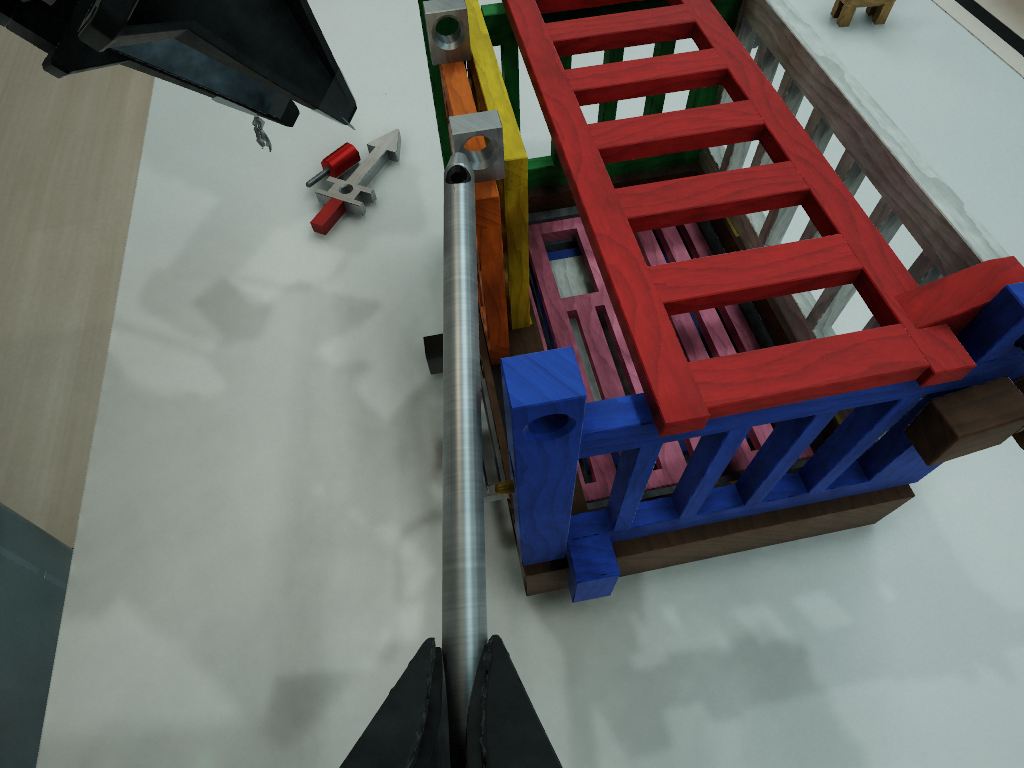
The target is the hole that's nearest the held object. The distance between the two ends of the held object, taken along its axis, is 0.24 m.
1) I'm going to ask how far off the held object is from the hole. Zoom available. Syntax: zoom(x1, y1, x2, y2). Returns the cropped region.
zoom(380, 100, 540, 260)
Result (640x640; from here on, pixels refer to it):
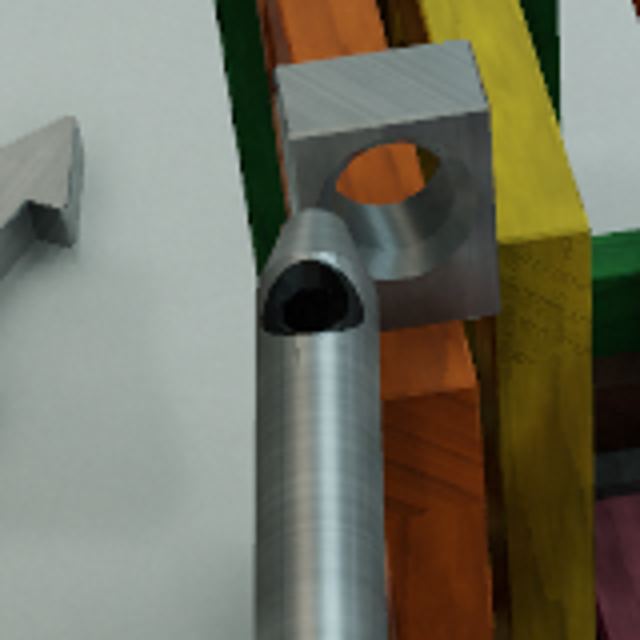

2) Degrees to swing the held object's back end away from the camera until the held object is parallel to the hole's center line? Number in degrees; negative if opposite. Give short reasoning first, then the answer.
If it were straight, the held object would be seen about 37° from end-on
It's seen about 42° from end-on
Its back end leans 42 - 37 = 5° away from the camera, so its leading end points toward the camera
Answer: -5

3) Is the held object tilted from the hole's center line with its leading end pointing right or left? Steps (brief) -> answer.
Leading end at (315, 233)
30 mm back along its center line: (319, 585)
If it were straight, that would be at (385, 548)
The difference has a component of 73.8 px left
At about 16.55 px/mm, that's 73.8 / 16.55 = 4.5 mm
Its back end leans asin(4.5 / 30) = 9° that way, so its leading end points right
Answer: right

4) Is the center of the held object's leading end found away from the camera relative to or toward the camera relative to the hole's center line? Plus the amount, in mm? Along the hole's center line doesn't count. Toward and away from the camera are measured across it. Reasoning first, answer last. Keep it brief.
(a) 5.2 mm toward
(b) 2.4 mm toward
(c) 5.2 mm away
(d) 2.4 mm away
Leading end at (315, 233), hole at (397, 209)
Gap along the axis ≈ 7.4 mm
Pushed straight in, it lands at (300, 166)
Its miss has a component of 65.5 px toward the camera
Scale that way ≈ 12.6 px/mm
Offset = 65.5 / 12.6 = 5.2 mm
Answer: a
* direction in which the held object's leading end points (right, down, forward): [-0.05, -0.89, 0.46]
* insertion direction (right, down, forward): [-0.19, -0.83, 0.53]
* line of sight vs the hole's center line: 37°
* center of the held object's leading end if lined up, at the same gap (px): (414, 276)
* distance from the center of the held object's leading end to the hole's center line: 7.8 mm
